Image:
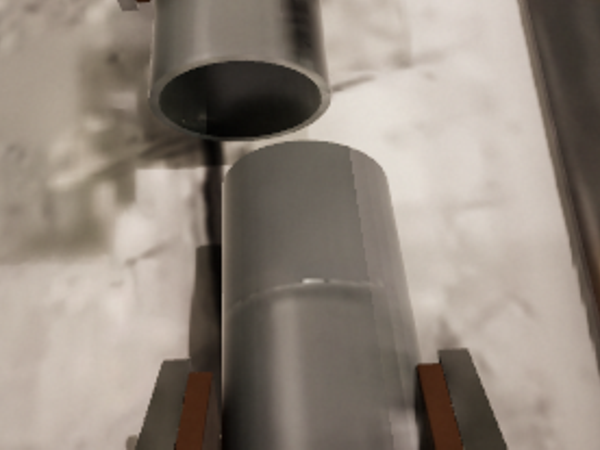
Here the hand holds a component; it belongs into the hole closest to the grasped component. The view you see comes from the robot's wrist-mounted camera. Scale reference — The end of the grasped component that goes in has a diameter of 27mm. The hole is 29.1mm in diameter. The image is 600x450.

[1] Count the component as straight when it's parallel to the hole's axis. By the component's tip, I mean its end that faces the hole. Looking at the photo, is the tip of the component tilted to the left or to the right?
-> To the right.
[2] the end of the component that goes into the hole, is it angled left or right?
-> right
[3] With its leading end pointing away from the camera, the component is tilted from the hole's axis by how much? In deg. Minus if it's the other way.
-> 11
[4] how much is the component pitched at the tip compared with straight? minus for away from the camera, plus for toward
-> -11°
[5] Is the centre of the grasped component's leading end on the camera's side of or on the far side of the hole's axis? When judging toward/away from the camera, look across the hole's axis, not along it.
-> Camera's side
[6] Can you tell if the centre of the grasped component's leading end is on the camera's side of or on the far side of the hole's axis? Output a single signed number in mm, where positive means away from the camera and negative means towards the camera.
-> -2.4
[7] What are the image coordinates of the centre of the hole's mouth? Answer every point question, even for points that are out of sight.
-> (239, 100)
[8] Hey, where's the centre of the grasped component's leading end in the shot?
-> (305, 189)
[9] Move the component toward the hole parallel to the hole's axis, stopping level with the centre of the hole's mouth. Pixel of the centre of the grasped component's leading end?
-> (297, 91)
